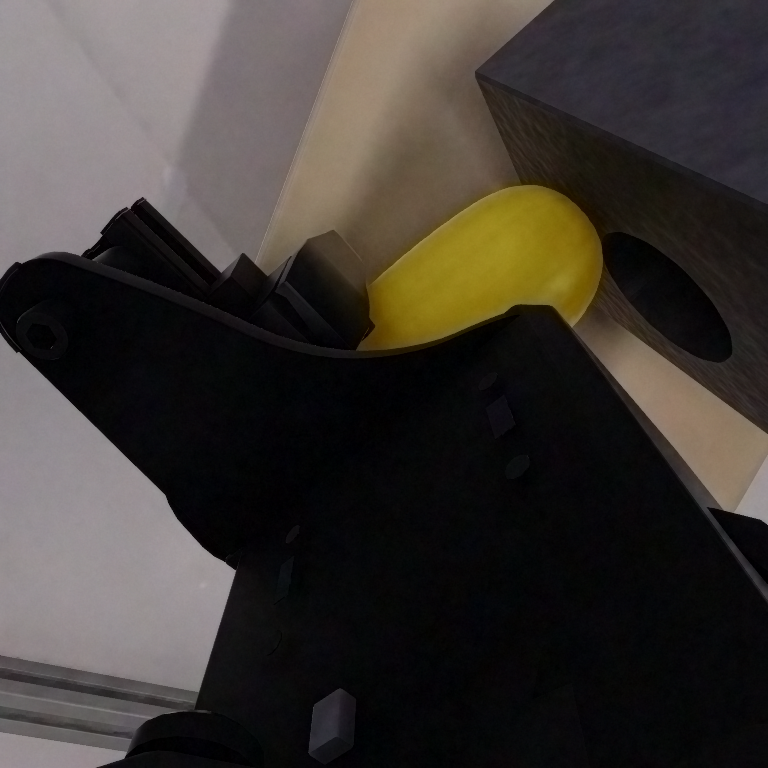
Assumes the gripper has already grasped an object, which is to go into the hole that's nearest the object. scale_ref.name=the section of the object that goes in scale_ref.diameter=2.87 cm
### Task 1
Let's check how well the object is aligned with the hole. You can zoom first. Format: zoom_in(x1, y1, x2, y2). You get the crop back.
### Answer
zoom_in(308, 0, 768, 460)
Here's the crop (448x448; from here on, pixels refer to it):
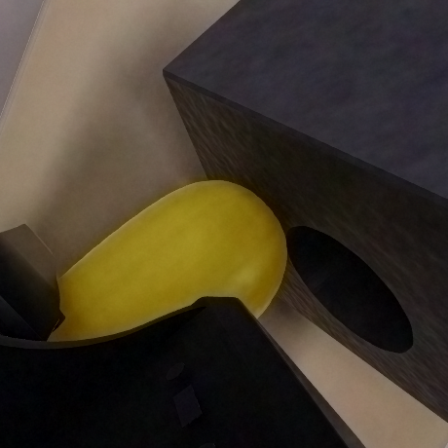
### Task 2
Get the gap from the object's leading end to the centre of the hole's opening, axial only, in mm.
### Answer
1.1
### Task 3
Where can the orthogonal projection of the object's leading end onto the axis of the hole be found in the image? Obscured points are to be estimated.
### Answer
(340, 294)
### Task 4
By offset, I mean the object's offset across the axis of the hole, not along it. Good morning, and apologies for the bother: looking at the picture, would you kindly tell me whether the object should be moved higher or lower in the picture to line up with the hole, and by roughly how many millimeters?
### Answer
Lower, by 21.3 mm
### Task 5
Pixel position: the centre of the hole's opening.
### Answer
(344, 290)
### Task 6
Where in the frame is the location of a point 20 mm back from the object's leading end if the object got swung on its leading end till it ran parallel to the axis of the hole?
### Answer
(182, 279)
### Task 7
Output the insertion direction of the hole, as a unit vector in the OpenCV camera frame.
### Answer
[0.76, -0.65, -0.06]
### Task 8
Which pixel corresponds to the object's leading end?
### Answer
(264, 208)
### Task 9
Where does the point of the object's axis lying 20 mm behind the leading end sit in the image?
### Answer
(182, 281)
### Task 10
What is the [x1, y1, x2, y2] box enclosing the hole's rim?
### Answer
[285, 225, 412, 352]
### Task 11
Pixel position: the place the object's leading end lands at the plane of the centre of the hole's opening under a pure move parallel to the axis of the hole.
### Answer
(268, 204)
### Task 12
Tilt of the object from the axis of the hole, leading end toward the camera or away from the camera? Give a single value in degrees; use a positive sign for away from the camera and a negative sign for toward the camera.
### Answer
-4
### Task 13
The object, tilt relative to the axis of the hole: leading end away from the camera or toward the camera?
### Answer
Toward
